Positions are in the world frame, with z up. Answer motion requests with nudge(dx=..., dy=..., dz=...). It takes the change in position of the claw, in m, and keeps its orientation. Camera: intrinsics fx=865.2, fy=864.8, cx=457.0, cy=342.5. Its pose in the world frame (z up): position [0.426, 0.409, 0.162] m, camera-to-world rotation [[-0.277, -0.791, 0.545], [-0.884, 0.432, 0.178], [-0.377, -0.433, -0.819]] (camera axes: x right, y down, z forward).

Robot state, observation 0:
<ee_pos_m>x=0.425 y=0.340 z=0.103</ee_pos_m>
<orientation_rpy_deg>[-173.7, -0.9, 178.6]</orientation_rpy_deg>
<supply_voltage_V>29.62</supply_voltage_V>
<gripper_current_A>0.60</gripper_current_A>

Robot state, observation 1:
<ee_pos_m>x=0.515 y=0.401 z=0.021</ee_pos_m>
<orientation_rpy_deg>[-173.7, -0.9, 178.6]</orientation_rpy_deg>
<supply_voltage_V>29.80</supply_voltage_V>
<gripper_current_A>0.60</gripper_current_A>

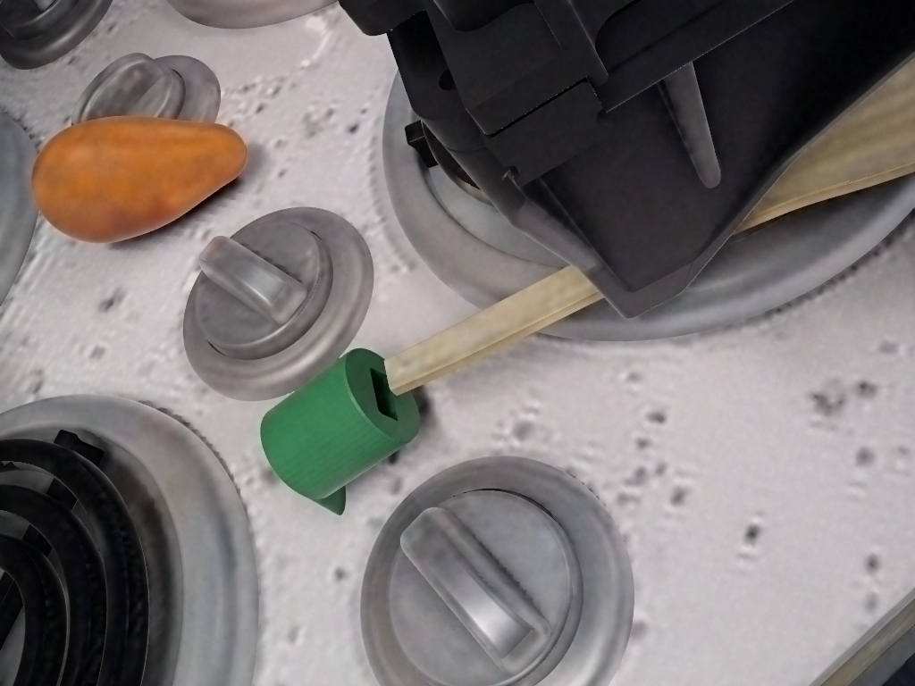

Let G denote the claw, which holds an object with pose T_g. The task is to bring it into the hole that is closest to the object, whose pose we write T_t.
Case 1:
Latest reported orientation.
[-173.7, -0.9, 178.6]
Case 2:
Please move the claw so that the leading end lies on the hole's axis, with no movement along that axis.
nudge(dx=0.000, dy=-0.001, dz=-0.002)
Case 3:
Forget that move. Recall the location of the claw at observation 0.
x=0.425 y=0.340 z=0.103
